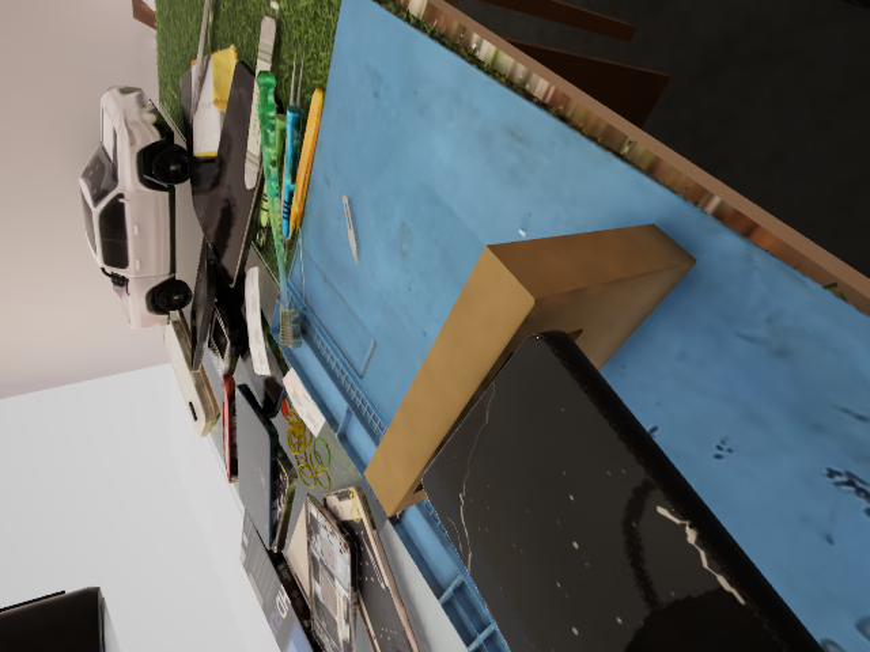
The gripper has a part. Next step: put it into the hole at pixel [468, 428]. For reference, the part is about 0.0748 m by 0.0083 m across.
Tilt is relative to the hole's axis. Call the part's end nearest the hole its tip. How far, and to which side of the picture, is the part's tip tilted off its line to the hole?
3° to the right
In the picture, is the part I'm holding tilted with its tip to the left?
No
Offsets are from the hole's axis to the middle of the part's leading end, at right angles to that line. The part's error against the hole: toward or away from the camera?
Toward
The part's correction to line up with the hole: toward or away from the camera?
Away
